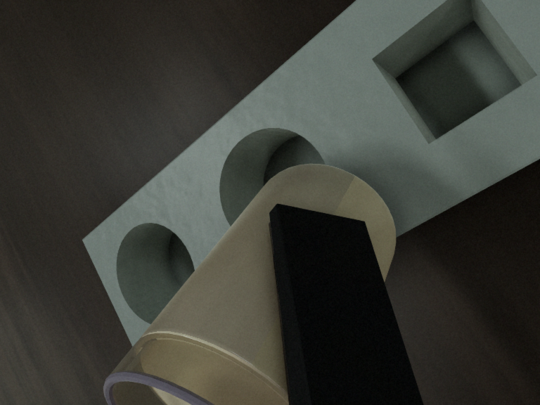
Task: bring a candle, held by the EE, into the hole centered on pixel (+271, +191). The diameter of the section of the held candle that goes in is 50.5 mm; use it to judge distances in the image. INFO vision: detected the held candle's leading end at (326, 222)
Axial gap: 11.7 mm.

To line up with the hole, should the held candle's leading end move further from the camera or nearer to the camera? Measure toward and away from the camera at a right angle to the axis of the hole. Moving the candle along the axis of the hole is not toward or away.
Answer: further
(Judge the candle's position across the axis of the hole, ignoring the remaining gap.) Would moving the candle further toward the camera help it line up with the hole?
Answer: No
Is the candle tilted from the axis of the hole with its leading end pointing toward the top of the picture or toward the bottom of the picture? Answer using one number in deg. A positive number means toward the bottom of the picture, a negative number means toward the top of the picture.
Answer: -28
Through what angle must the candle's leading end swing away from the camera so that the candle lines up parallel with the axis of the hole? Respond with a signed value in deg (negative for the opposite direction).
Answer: 10
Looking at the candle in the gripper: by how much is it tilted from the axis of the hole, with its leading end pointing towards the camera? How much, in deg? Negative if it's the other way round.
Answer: 10
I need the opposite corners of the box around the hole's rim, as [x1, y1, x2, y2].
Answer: [219, 127, 331, 253]
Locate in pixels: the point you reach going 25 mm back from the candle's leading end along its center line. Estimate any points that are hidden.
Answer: (299, 269)
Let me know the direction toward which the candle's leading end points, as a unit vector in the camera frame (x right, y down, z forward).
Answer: [0.43, -0.57, 0.70]
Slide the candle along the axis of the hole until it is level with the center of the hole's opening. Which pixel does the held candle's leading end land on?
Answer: (336, 218)
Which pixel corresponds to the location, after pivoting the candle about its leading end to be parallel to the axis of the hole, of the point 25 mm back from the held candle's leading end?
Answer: (297, 232)
